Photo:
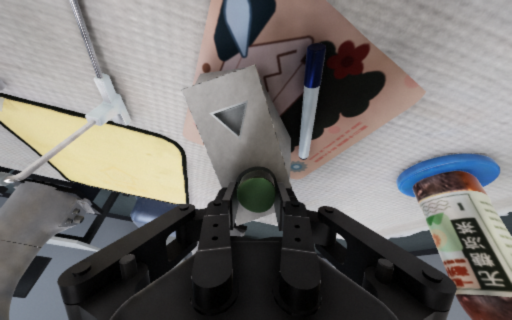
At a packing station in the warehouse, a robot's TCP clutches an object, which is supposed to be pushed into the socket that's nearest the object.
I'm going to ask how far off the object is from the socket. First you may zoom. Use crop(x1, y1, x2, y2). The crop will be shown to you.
crop(210, 140, 310, 240)
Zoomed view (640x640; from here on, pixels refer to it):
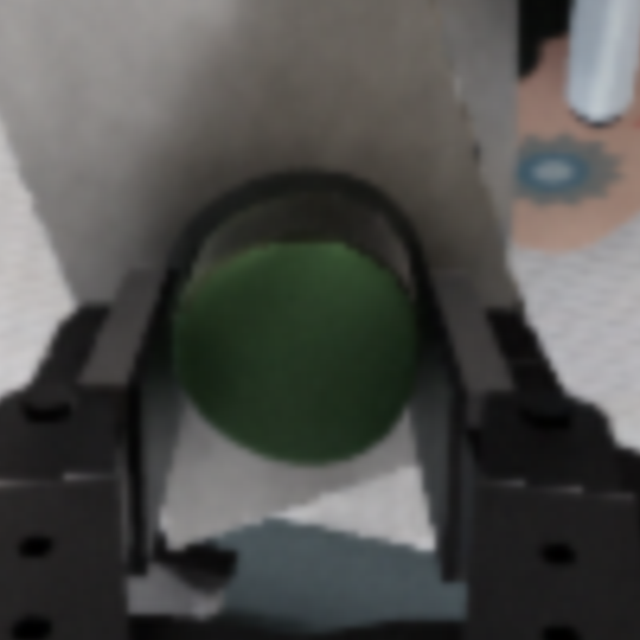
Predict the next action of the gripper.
Swing the object's tail end 6 deg to the right, pivoting on its leading end. Move the object 1 mm to the left and 2 mm away from the viewer. Then push it straight in.
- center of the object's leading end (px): (303, 294)
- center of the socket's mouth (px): (298, 298)
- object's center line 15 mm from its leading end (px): (302, 343)
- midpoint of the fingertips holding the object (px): (297, 359)
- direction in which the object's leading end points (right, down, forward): [0.01, -0.26, 0.96]
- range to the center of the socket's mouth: 16.4 cm
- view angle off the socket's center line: 23 deg
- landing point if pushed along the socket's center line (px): (301, 286)
